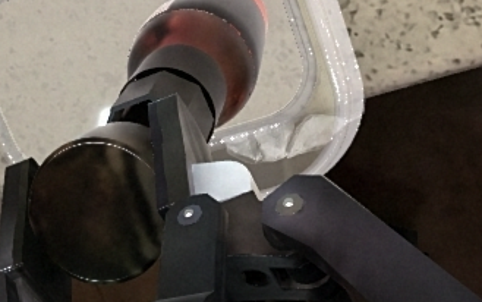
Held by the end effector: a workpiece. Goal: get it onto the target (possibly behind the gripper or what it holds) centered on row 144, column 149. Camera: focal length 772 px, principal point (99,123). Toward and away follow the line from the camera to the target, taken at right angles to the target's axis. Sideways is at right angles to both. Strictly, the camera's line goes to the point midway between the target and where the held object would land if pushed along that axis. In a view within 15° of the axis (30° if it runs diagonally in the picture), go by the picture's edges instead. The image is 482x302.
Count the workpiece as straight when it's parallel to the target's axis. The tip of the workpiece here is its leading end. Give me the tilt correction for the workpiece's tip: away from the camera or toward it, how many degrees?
Toward the camera, 11°

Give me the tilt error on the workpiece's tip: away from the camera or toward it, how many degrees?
Away from the camera, 11°

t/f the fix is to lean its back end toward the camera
false

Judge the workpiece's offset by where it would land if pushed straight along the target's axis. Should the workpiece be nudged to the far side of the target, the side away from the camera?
No

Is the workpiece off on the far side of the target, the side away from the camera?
Yes
